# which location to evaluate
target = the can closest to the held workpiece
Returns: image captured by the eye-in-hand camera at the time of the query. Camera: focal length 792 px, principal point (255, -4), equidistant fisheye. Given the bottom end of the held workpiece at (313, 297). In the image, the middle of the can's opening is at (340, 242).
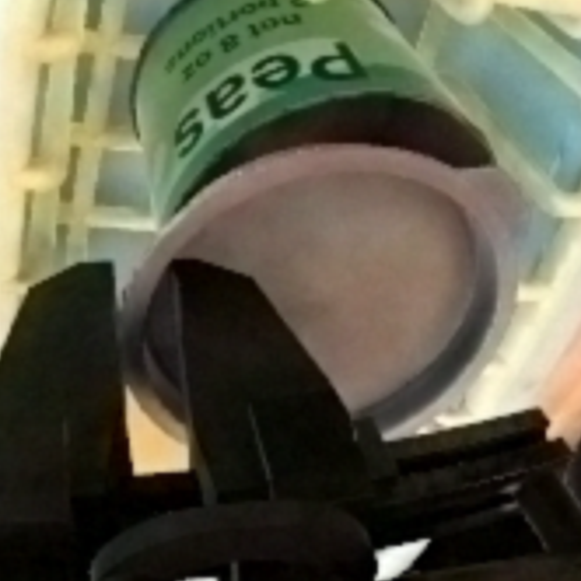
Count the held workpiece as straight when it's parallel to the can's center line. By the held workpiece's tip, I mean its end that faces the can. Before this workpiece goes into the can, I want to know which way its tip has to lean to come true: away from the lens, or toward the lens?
Toward the lens
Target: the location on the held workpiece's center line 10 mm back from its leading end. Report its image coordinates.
(328, 333)
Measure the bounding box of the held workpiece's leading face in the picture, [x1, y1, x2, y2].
[138, 142, 475, 418]
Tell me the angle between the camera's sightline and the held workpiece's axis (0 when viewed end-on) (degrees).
39
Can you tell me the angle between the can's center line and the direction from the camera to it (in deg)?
45
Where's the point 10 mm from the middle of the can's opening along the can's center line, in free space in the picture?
(357, 279)
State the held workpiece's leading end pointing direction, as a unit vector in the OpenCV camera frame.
[-0.17, -0.25, 0.95]
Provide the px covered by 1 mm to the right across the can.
5.6
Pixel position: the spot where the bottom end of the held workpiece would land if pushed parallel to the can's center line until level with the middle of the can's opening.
(298, 257)
